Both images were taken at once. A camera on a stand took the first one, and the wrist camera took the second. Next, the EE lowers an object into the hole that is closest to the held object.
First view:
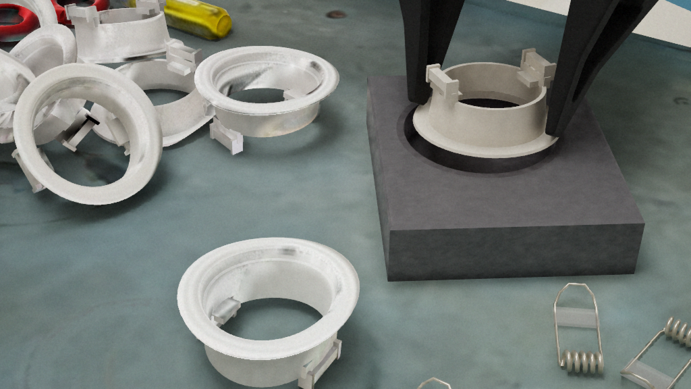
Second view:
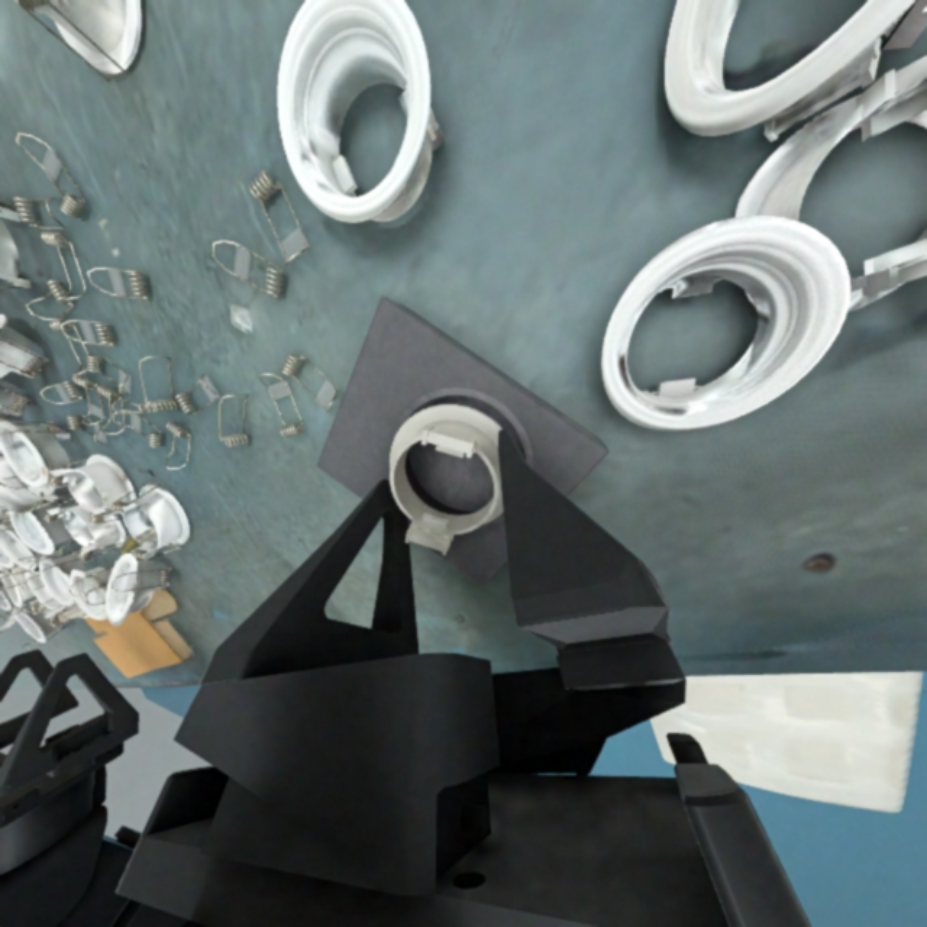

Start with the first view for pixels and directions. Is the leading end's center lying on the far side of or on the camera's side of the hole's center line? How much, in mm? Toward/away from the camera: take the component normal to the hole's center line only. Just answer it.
0.6 mm to the far side
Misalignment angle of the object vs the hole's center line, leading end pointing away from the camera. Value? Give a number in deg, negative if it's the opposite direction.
-5
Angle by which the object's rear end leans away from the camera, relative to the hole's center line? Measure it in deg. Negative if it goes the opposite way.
5
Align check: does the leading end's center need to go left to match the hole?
yes
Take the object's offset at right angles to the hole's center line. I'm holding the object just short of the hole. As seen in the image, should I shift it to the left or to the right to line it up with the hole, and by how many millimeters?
To the left, 2.6 mm
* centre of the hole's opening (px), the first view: [479, 130]
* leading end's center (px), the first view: [486, 124]
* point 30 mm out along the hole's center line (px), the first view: [485, 67]
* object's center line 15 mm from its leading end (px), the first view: [489, 91]
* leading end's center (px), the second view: [452, 470]
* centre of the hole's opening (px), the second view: [457, 464]
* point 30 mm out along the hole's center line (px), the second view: [434, 489]
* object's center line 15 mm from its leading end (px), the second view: [444, 484]
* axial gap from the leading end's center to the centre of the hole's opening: 2.9 mm
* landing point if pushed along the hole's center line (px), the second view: [454, 468]
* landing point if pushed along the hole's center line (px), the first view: [486, 129]
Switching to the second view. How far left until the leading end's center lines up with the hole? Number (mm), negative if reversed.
-1.4
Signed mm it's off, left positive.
1.4 mm
